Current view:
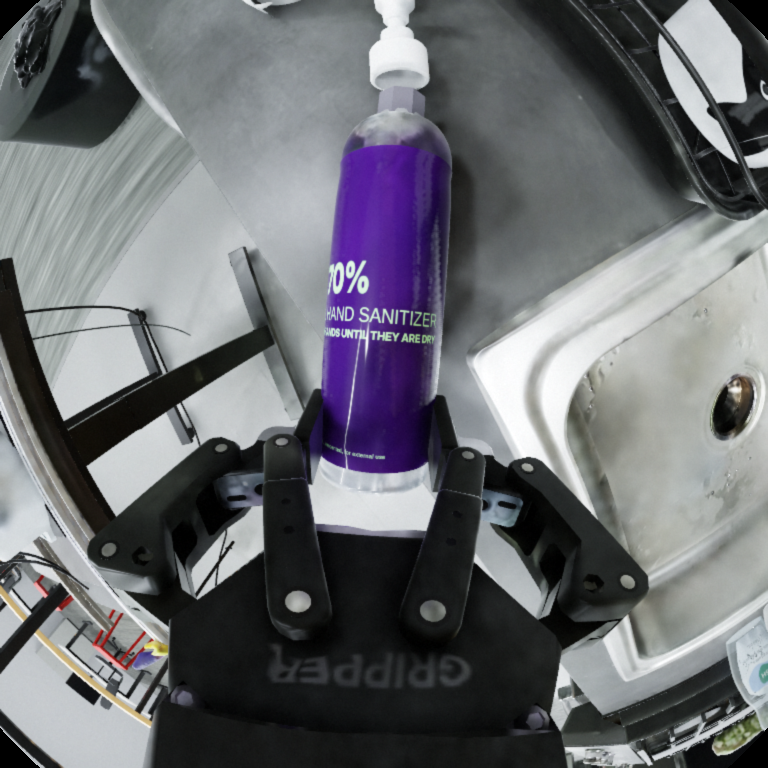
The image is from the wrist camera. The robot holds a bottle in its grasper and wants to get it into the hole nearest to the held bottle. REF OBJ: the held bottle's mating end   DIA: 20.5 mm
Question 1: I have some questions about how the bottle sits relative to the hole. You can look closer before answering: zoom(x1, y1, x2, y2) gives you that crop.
zoom(290, 20, 510, 240)
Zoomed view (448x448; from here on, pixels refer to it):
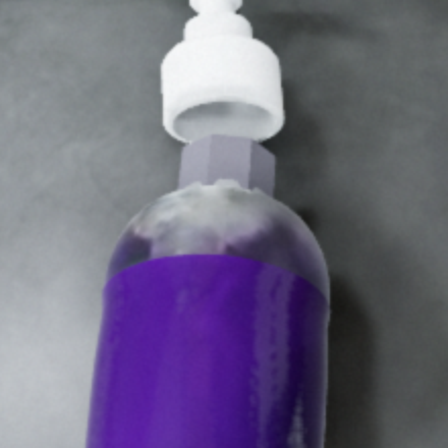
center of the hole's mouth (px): [224, 124]
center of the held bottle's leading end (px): [227, 161]
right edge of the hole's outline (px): [276, 123]
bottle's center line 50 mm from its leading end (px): [213, 348]
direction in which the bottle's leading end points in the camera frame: [0.07, -0.98, -0.16]
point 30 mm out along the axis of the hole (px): [230, 236]
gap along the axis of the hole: 9.6 mm
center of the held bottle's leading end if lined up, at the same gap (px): [226, 158]
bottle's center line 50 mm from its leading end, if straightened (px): [237, 361]
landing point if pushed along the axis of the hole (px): [225, 127]
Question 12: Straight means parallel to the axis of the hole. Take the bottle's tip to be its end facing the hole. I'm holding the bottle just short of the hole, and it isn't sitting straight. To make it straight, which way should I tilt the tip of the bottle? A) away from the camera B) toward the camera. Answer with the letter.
B
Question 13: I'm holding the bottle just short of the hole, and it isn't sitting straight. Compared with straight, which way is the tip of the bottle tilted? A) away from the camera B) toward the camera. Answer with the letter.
A
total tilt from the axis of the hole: 13°
